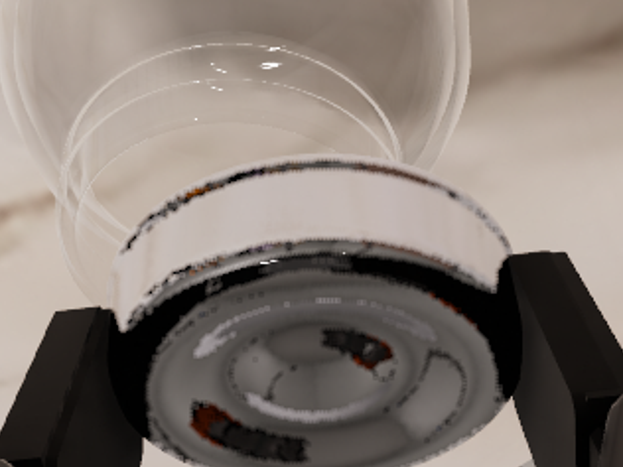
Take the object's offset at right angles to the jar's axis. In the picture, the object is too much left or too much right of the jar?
Too much right
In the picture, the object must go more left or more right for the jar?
More left
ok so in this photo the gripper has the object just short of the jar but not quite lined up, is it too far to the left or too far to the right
too far to the right
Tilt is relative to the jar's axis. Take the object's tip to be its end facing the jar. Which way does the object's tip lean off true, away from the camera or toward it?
Toward
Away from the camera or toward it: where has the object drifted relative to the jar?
Toward it
